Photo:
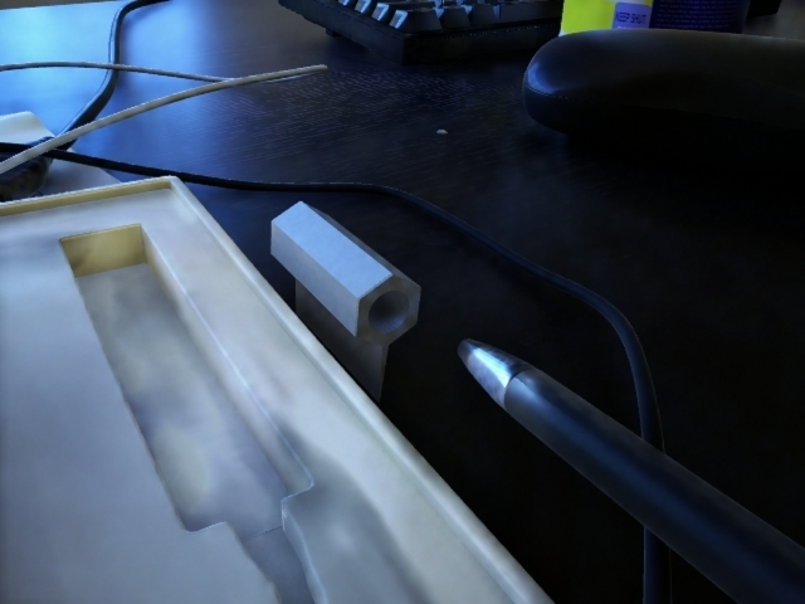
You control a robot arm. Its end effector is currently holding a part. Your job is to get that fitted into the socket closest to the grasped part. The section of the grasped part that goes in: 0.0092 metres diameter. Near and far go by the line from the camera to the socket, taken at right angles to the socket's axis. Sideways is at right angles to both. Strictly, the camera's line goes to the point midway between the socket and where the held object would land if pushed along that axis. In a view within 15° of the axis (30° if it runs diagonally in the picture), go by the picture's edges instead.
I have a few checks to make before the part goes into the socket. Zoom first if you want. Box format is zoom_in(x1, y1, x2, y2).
zoom_in(300, 210, 610, 520)
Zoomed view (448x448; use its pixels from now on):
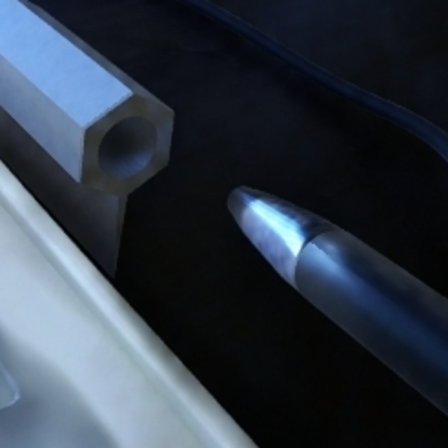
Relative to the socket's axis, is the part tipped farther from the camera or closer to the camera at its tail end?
Closer
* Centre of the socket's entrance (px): [128, 147]
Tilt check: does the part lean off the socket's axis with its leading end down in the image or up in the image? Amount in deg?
Down, 1°
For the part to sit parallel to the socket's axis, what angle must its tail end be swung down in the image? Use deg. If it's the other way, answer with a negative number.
+1
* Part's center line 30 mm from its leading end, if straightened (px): [395, 327]
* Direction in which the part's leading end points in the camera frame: [-0.39, -0.30, 0.87]
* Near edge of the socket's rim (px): [107, 131]
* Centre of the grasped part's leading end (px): [240, 200]
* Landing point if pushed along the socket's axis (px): [175, 147]
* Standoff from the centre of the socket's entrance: 16 mm
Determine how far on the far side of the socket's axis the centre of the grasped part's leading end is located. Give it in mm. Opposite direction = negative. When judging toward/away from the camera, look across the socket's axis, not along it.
+7
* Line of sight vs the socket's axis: 43°
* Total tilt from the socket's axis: 14°
